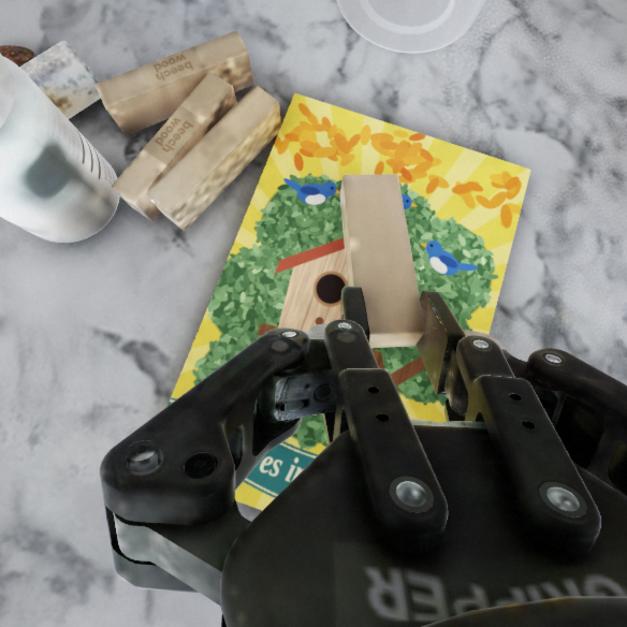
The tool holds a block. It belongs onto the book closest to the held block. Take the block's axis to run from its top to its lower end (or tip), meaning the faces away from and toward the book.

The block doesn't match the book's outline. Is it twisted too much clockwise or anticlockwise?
anticlockwise
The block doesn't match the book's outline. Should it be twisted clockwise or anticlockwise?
clockwise
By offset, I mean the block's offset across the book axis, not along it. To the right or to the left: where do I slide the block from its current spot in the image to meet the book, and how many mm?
To the left, 7 mm
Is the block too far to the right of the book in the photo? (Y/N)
Y
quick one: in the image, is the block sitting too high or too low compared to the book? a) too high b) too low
a
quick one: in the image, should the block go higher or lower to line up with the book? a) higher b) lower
b
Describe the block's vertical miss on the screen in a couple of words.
Too far up
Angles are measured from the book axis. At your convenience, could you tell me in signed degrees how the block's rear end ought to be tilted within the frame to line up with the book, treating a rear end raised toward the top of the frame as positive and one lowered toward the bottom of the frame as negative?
-15°
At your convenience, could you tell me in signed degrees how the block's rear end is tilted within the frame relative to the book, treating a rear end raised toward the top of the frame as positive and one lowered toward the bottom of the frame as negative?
+15°
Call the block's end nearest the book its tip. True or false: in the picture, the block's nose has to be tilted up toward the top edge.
True
